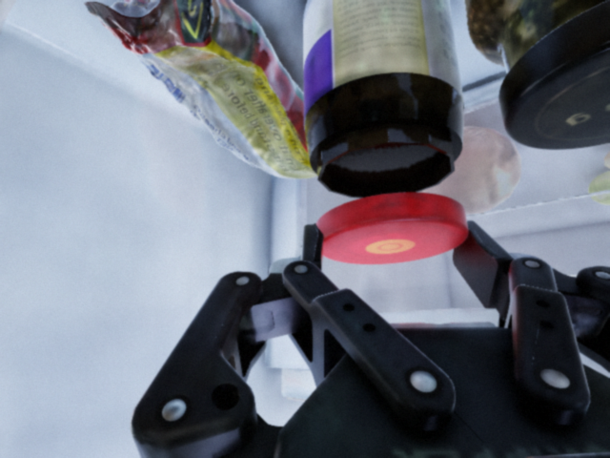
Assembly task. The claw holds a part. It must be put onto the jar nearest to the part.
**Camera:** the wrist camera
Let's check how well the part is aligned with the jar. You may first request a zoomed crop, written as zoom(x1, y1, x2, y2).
zoom(250, 90, 490, 330)
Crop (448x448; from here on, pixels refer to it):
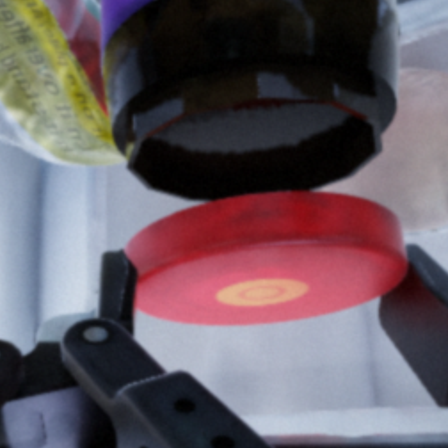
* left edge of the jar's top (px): (127, 171)
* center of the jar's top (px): (250, 159)
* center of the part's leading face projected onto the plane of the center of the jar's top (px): (251, 177)
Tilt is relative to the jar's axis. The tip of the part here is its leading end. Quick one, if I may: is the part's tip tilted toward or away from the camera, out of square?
Away
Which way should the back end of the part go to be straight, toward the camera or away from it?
Away from the camera, by 4°.
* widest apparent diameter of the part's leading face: 280 px
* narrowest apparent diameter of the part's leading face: 95 px
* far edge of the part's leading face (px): (259, 287)
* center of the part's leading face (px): (256, 248)
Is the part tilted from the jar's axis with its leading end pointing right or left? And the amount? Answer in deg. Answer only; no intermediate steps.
left, 2°
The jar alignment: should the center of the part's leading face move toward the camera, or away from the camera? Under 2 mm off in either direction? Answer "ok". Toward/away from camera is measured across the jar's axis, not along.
toward
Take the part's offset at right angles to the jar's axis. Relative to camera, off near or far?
Far
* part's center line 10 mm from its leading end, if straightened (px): (259, 289)
